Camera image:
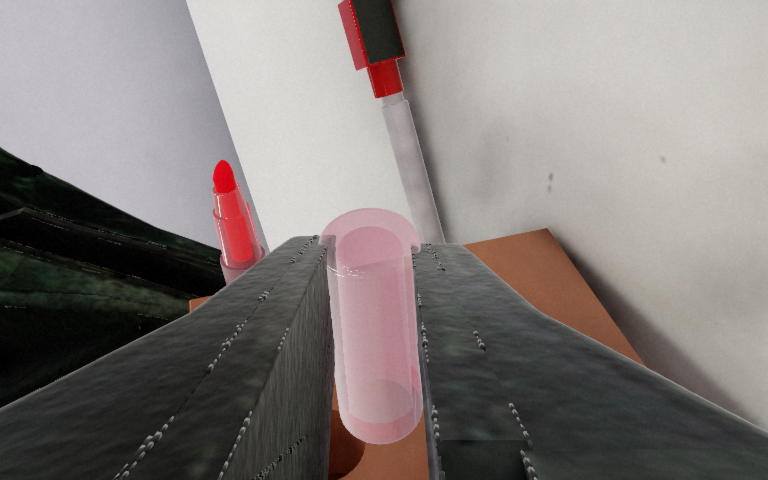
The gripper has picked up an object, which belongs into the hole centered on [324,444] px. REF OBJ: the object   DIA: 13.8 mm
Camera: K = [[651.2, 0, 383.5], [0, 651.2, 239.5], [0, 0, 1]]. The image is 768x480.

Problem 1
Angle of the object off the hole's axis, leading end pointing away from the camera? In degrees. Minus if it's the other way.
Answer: 4
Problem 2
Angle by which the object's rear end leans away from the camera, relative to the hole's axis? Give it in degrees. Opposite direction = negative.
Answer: -4
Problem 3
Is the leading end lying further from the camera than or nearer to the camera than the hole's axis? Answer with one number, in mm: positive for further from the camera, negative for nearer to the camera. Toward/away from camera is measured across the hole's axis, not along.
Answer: -5
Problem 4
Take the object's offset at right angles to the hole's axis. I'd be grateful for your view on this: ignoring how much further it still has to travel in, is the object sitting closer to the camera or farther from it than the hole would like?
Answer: closer
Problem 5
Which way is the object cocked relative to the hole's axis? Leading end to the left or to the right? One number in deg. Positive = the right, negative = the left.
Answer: 0
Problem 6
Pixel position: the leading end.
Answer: [381, 406]
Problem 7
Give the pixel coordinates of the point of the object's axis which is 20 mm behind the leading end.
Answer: [375, 332]
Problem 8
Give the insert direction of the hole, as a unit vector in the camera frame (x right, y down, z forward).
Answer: [0.04, 0.76, 0.65]
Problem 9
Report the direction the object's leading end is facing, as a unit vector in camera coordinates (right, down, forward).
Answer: [0.04, 0.71, 0.70]
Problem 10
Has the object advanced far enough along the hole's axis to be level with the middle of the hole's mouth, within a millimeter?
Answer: no
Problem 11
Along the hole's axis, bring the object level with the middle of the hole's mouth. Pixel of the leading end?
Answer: [384, 459]
